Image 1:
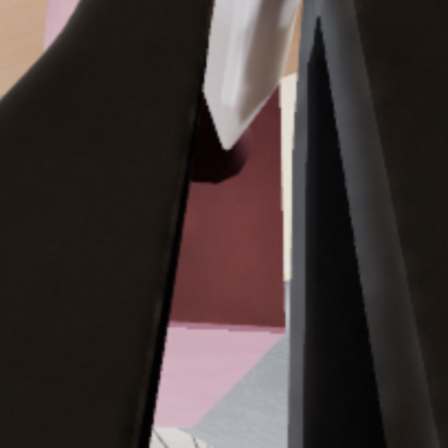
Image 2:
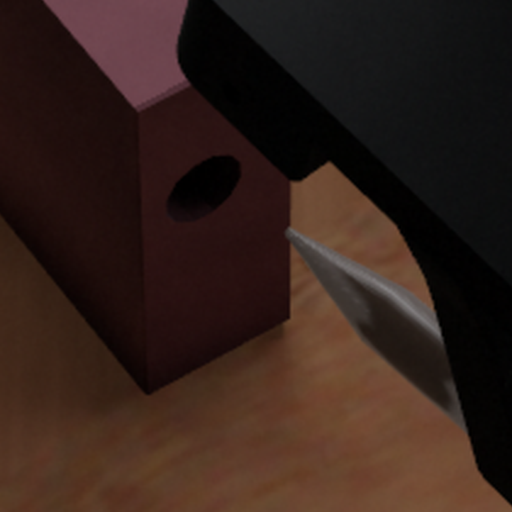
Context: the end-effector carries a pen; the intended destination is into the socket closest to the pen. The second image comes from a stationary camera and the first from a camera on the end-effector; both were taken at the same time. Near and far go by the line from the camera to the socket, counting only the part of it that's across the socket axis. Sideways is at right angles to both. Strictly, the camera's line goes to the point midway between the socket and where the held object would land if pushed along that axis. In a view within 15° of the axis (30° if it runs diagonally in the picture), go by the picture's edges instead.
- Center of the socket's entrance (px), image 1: [205, 137]
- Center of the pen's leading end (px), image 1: [227, 145]
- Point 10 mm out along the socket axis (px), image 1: [229, 100]
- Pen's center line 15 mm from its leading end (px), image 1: [239, 70]
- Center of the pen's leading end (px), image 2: [287, 230]
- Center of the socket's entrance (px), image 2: [203, 189]
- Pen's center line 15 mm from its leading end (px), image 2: [380, 311]
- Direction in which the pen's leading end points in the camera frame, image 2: [-0.69, -0.61, 0.39]
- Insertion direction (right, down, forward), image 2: [-0.55, -0.66, 0.51]
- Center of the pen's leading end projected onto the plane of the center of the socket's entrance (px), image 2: [214, 145]
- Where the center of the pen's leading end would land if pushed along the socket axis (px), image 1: [190, 199]
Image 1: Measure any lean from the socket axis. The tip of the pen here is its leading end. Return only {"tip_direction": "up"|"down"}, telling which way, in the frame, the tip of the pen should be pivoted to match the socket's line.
{"tip_direction": "up"}
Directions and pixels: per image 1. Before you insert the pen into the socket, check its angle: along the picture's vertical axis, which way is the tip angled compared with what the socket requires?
Down
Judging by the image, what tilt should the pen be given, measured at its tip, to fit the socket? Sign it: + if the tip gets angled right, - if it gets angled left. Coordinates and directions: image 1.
-10°
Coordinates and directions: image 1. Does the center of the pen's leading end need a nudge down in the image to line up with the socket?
No
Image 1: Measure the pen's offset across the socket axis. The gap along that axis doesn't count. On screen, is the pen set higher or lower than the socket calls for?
lower
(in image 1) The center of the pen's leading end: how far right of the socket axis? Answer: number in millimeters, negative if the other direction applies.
-1.3
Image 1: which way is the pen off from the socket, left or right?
left
